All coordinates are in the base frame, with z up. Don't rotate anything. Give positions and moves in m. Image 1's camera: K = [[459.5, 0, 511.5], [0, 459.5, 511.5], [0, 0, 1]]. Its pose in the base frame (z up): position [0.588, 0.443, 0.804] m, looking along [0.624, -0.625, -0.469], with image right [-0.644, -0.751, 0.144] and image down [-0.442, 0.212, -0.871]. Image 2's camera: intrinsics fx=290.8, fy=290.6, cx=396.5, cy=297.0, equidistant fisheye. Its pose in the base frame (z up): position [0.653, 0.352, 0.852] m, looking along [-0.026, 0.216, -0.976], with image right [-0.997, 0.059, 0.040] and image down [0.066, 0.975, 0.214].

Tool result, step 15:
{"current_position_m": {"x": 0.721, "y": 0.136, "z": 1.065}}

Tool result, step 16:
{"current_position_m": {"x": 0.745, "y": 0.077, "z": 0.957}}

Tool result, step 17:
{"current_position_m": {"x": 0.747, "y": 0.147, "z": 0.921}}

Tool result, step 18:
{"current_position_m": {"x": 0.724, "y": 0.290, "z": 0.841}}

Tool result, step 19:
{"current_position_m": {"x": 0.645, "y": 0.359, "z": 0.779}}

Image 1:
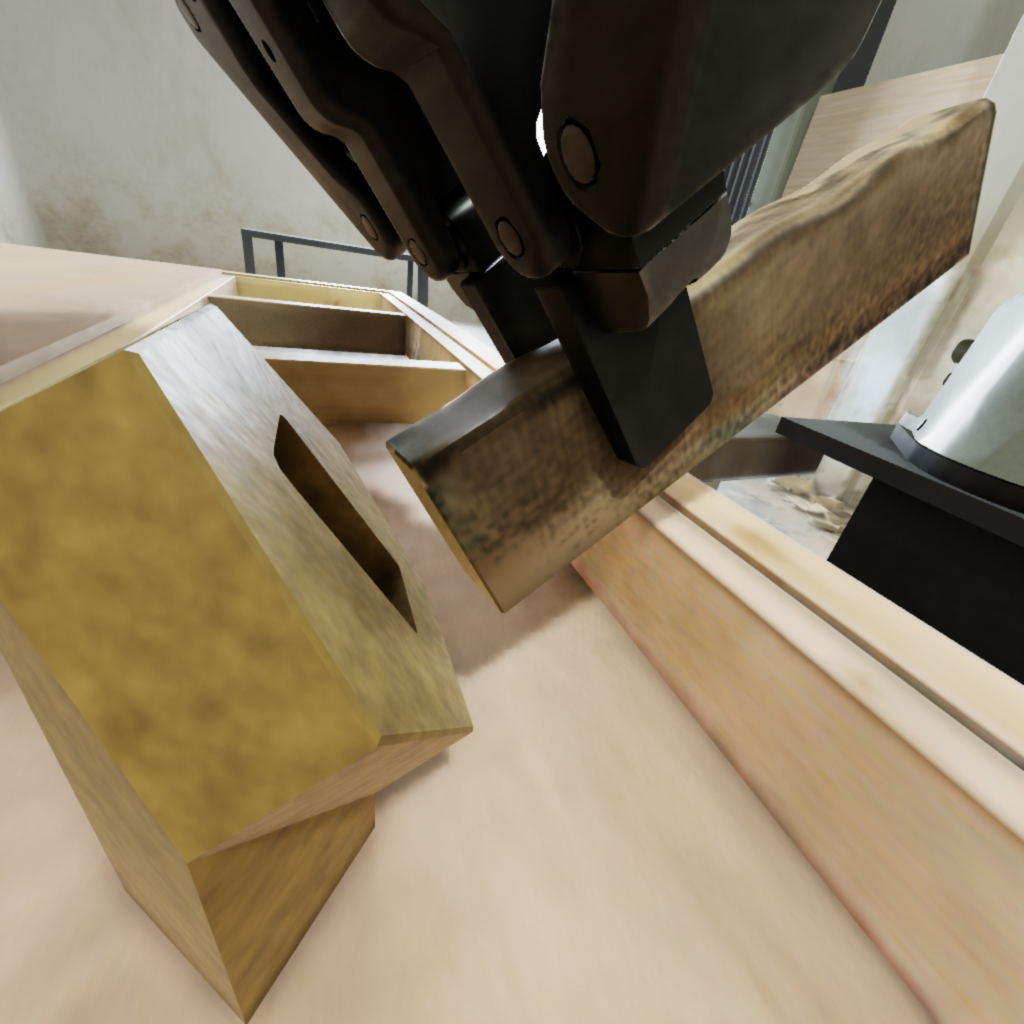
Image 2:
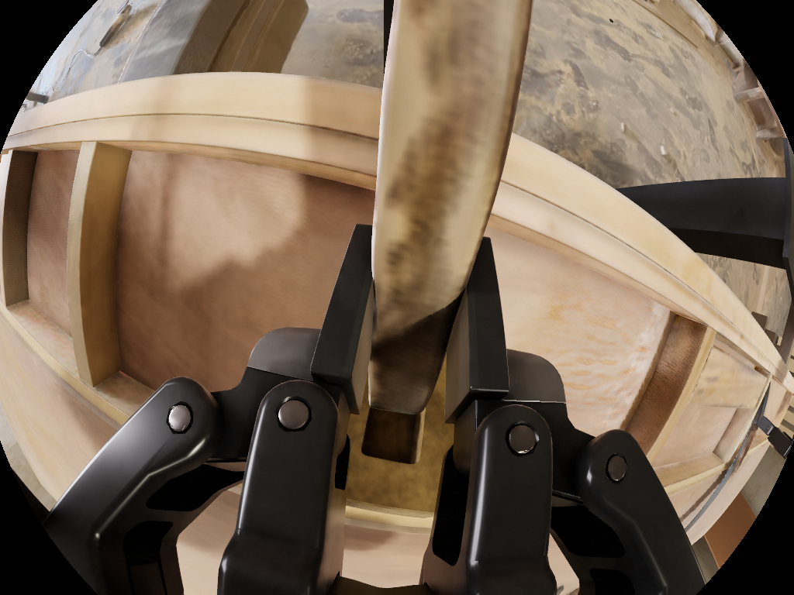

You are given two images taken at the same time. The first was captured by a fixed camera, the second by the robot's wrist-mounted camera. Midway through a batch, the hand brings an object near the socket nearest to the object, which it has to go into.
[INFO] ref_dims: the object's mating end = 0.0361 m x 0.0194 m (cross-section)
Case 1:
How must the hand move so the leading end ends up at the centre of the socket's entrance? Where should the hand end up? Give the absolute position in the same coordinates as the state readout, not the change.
{"x": 0.648, "y": 0.376, "z": 0.783}

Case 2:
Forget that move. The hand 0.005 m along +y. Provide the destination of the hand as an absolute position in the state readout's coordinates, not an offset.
{"x": 0.645, "y": 0.364, "z": 0.779}
